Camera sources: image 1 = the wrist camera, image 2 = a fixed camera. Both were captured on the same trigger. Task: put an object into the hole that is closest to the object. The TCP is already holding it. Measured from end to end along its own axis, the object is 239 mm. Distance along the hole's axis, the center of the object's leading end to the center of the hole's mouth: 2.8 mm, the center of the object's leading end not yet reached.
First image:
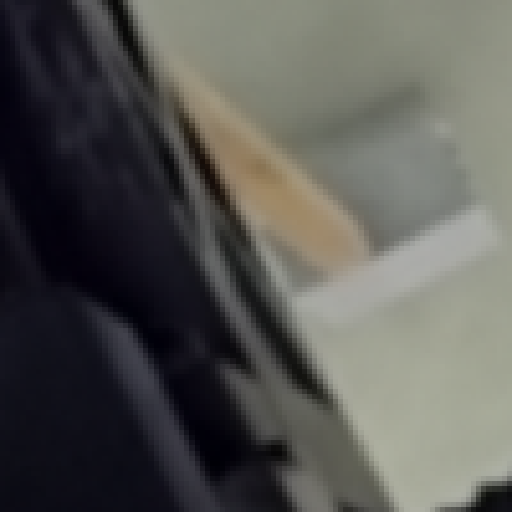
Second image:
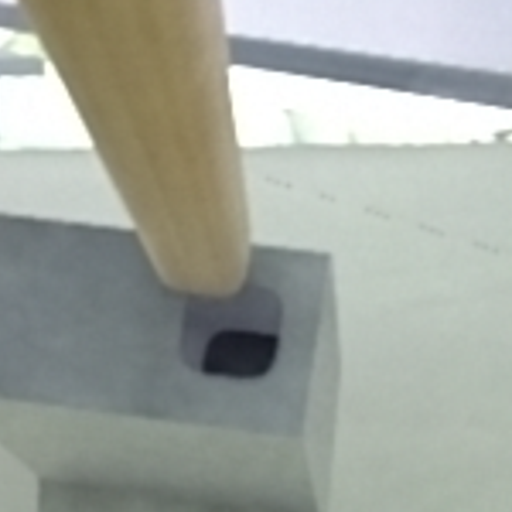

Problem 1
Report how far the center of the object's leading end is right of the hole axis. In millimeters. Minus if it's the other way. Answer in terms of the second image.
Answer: 0.0

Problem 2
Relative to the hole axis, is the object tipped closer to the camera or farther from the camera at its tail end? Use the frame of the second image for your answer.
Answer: Closer

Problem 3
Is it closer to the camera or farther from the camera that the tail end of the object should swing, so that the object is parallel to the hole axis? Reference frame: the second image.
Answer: Farther

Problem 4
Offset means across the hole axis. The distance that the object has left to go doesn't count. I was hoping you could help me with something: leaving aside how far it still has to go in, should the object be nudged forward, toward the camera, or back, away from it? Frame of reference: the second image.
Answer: forward

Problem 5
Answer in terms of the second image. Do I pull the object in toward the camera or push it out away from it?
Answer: Pull it in toward the camera, 6.1 mm.

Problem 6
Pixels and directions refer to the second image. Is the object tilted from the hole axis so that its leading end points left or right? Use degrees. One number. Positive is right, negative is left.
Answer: 0
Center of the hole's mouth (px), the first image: (315, 229)
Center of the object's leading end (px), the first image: (344, 250)
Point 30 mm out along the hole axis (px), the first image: (273, 191)
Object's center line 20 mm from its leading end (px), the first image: (299, 212)
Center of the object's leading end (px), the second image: (206, 254)
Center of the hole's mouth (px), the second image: (231, 329)
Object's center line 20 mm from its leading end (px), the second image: (189, 198)
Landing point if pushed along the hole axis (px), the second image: (210, 266)
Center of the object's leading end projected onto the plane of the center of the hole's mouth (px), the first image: (347, 253)

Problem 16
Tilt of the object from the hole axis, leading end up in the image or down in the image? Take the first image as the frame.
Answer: Down

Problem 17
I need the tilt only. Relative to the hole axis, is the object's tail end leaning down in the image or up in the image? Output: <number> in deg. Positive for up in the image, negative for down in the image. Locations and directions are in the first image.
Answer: 6
